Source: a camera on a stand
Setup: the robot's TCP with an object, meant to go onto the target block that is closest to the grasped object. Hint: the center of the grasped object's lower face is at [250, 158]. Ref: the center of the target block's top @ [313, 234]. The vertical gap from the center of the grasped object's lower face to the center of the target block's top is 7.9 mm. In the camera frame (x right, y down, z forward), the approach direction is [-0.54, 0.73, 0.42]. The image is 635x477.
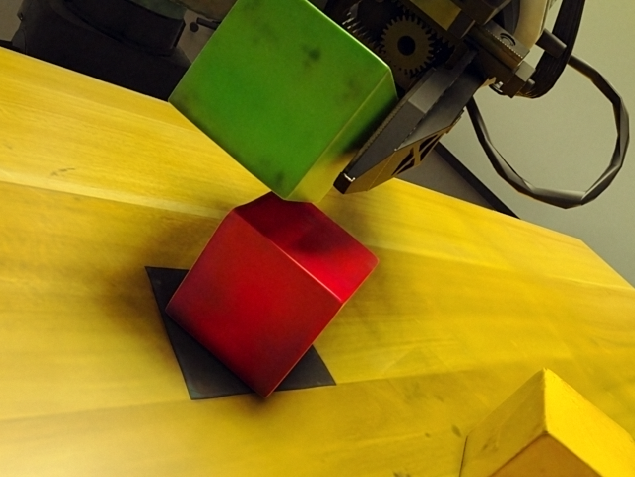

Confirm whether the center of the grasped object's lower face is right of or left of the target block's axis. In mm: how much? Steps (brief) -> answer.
Leading end at [250, 158], target block at [313, 234]
Gap along the axis ≈ 7.9 mm
Pushed straight on, it lands at [236, 180]
Its miss has a component of 94.2 px left
Scale that way ≈ 3.52 px/mm
Offset = 94.2 / 3.52 = 26.8 mm
Answer: 26.8 mm left
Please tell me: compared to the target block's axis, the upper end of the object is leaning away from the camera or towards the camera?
away
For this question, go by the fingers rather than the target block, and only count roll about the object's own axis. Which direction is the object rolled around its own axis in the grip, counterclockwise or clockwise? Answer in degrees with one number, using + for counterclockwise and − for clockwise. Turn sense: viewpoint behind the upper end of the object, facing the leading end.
-3
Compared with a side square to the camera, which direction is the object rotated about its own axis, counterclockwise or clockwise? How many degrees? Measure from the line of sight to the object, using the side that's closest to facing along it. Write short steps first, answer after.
Across its leading end, its midline runs from [198, 115] to [303, 203]
Square to the camera, that would run from [191, 113] to [305, 201]
So it's rolled about 19° clockwise
Answer: 19 degrees clockwise
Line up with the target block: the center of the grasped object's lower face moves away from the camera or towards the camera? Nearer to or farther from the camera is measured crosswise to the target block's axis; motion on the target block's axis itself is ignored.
towards
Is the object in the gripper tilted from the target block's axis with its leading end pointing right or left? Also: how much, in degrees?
4 degrees left
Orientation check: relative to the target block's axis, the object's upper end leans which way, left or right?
right
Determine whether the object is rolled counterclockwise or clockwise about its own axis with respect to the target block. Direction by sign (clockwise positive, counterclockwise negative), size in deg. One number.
1
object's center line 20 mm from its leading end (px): [294, 100]
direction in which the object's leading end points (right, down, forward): [-0.62, 0.76, 0.17]
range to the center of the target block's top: 15.2 cm
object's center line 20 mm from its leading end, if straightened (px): [287, 97]
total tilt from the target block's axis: 15 degrees
